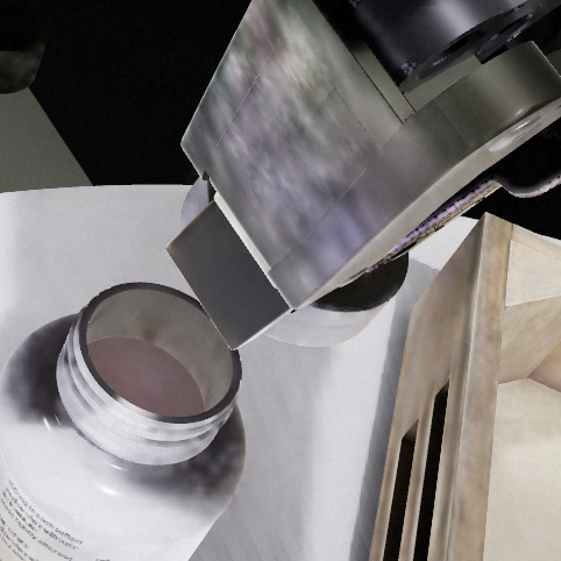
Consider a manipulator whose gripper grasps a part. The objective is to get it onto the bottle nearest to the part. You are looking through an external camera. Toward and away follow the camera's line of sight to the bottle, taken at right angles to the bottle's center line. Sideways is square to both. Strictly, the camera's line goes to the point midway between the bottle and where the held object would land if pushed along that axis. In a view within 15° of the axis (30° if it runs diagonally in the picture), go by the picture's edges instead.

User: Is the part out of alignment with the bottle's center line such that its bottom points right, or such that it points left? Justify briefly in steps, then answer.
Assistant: Bottom at (281, 251)
10 mm back along its center line: (306, 219)
If it were straight, that would be at (302, 215)
The difference has a component of 6.0 px right
At about 5.78 px/mm, that's 6.0 / 5.78 = 1.0 mm
Its tail end leans asin(1.0 / 10) = 6° that way, so its bottom points left
Answer: left

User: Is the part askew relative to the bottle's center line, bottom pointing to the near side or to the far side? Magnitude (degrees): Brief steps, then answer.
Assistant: If it were straight, the part would be seen about 48° from end-on
It's seen about 46° from end-on
Its tail end leans 48 - 46 = 2° to the near side, so its bottom points to the far side
Answer: far side, 2 degrees

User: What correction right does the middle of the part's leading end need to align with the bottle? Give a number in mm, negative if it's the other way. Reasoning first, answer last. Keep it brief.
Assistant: Bottom at (281, 251), bottle at (160, 349)
Gap along the axis ≈ 36.4 mm
Pushed straight on, it lands at (212, 365)
Its miss has a component of 52.8 px right
Scale that way ≈ 5.03 px/mm
Offset = 52.8 / 5.03 = 10.5 mm
Answer: -10.5

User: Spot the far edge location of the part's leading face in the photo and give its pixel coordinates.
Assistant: (315, 187)

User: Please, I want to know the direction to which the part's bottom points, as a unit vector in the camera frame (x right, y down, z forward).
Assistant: [-0.32, 0.62, 0.72]
